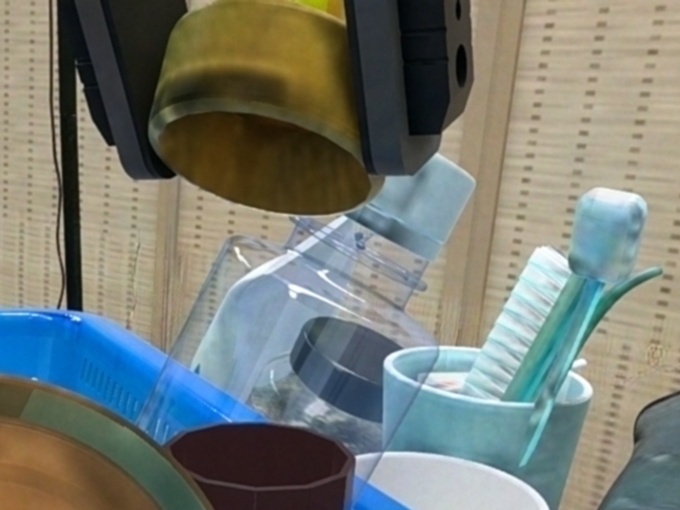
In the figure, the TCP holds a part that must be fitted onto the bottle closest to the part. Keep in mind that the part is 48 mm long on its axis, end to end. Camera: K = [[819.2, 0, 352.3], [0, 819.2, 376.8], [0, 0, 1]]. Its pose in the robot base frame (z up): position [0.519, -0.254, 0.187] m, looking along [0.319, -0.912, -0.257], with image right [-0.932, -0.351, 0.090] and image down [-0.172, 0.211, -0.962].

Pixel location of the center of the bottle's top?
(260, 451)
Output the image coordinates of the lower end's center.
(265, 169)
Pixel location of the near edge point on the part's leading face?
(277, 112)
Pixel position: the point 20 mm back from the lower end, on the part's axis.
(287, 66)
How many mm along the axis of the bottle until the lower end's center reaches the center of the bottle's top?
49.9 mm
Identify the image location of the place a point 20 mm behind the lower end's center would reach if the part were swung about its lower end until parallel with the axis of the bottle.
(273, 45)
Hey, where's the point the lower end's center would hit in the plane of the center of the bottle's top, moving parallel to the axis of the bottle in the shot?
(249, 443)
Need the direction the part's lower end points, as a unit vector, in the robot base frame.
[-0.07, 0.45, -0.89]
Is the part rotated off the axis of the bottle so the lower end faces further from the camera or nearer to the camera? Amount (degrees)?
26° nearer
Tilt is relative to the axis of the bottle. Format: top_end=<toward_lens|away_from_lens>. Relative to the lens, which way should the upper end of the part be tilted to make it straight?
top_end=toward_lens
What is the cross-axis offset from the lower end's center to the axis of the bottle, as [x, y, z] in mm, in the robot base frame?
[-3.7, 2.7, 0.0]
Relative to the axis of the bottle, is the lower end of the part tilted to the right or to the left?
left
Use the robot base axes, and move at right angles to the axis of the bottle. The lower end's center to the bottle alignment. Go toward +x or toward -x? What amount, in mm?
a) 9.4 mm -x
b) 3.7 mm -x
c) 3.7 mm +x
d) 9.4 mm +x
b
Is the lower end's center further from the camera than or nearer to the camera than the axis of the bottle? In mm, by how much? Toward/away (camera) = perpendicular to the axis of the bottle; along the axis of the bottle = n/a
4.0 mm further
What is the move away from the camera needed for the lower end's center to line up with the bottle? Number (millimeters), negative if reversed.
-4.0
